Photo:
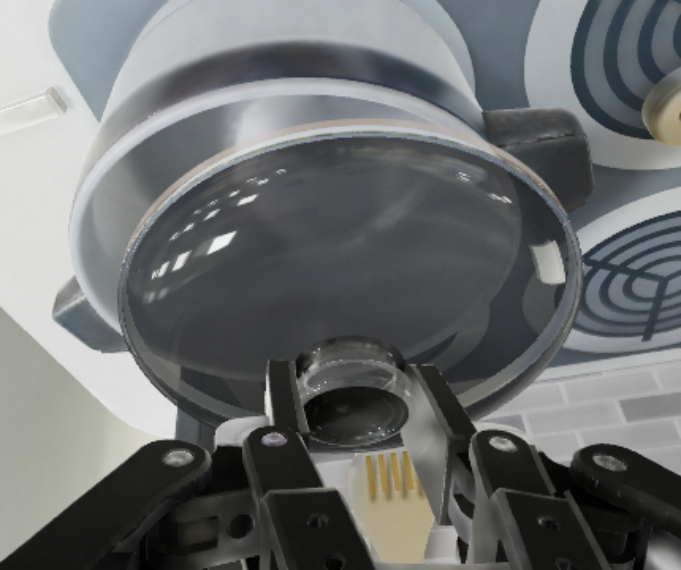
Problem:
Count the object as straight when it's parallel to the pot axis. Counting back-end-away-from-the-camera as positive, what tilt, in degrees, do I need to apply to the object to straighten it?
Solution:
4.5 degrees
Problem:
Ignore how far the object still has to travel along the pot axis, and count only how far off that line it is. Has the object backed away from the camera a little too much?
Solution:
Yes
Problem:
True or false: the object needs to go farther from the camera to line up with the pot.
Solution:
False
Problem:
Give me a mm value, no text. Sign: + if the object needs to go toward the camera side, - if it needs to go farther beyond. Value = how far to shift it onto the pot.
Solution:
7.5
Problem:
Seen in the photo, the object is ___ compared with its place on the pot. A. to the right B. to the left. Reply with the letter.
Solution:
A
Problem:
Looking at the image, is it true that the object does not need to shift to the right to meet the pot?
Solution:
Yes
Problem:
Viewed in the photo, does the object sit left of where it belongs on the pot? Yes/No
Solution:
No
